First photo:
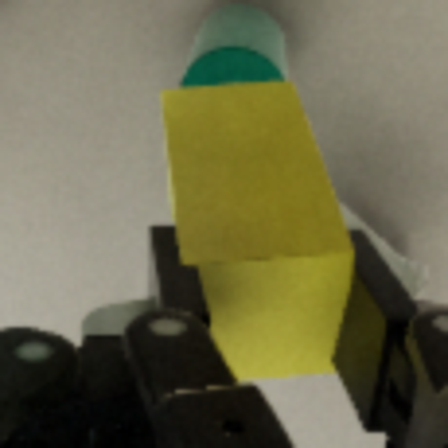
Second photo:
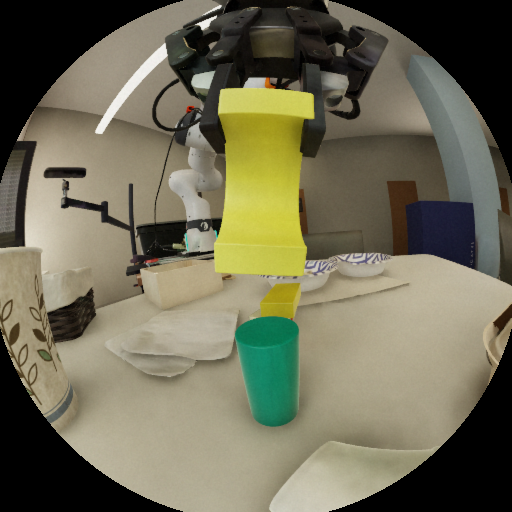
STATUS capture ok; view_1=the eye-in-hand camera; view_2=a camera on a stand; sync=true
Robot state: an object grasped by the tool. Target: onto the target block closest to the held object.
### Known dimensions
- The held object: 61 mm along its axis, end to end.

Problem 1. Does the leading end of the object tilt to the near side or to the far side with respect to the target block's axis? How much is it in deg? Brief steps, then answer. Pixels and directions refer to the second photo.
If it were straight, the object would be seen about 83° from end-on
It's seen about 70° from end-on
Its tail end leans 83 - 70 = 13° to the near side, so its leading end points to the far side
Final answer: 13 degrees to the far side

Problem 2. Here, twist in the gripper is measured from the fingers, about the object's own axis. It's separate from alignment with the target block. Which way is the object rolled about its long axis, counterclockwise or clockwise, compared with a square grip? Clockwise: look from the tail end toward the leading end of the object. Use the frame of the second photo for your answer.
counterclockwise

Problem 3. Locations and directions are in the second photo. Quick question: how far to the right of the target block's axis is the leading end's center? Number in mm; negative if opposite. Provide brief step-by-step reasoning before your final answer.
Leading end at (259, 260), target block at (266, 329)
Gap along the axis ≈ 30.7 mm
Pushed straight on, it lands at (266, 329)
Its miss has a component of 0.1 px right
Scale that way ≈ 2.29 px/mm
Offset = 0.1 / 2.29 = 0.0 mm
Final answer: 0.0

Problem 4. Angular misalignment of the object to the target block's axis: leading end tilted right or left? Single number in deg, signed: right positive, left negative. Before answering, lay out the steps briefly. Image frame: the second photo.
Leading end at (259, 260)
50 mm back along its center line: (264, 131)
If it were straight, that would be at (246, 142)
The difference has a component of 18.2 px right
At about 2.54 px/mm, that's 18.2 / 2.54 = 7.2 mm
Its tail end leans asin(7.2 / 50) = 8° that way, so its leading end points left
Final answer: -8
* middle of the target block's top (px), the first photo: (233, 99)
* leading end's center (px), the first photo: (229, 139)
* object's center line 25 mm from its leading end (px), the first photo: (243, 203)
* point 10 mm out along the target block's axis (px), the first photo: (232, 111)
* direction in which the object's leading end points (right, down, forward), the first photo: [0.01, -0.70, 0.71]
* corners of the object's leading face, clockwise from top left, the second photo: (228, 248), (290, 250), (303, 277), (214, 273)
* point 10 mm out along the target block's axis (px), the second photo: (264, 308)
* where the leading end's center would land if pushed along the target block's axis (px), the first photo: (233, 100)

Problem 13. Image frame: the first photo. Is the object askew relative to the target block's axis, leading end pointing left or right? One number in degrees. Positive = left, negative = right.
10

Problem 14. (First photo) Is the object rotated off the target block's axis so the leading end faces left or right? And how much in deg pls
10 degrees left
